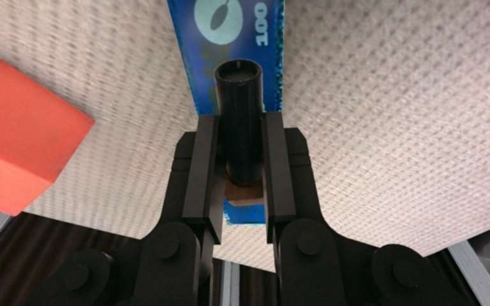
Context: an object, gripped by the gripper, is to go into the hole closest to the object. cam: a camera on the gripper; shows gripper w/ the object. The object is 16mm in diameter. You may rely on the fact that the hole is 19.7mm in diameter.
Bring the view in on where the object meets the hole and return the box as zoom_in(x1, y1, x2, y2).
zoom_in(170, 40, 400, 270)
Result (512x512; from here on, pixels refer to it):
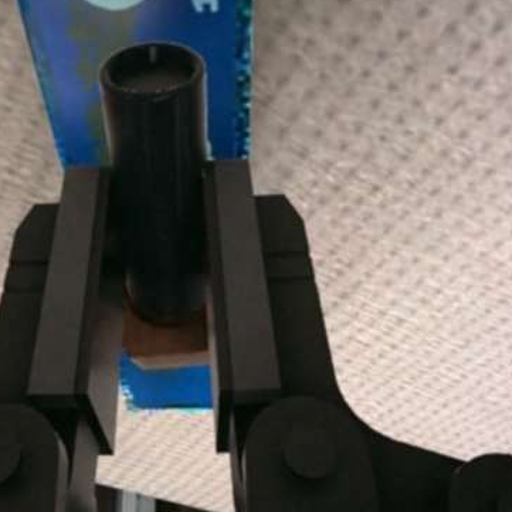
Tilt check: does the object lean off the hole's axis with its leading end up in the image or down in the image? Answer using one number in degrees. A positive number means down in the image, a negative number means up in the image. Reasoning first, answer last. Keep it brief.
Leading end at (170,283)
30 mm back along its center line: (159,154)
If it were straight, that would be at (161,234)
The difference has a component of 89.0 px up in the image
At about 6.62 px/mm, that's 89.0 / 6.62 = 13.4 mm
Its tail end leans asin(13.4 / 30) = 27° that way, so its leading end points down in the image
Answer: 27
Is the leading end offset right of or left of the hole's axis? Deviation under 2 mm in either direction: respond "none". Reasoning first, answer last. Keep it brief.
Leading end at (170,283), hole at (169,278)
Gap along the axis ≈ 5.0 mm
Pushed straight in, it lands at (171,288)
Its miss has a component of 1.7 px right
Scale that way ≈ 5.12 px/mm
Offset = 1.7 / 5.12 = 0.3 mm
Answer: none
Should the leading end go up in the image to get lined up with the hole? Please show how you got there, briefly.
Leading end at (170,283), hole at (169,278)
Gap along the axis ≈ 5.0 mm
Pushed straight in, it lands at (171,288)
Its miss has a component of 10.2 px down in the image
Scale that way ≈ 5.01 px/mm
Offset = 10.2 / 5.01 = 2.0 mm
Answer: Yes
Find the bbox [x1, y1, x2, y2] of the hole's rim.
[119, 230, 219, 328]
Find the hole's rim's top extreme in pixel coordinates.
(169,230)
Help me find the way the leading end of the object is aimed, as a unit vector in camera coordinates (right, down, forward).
[0.06, 0.67, 0.74]
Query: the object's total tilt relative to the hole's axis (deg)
27 deg
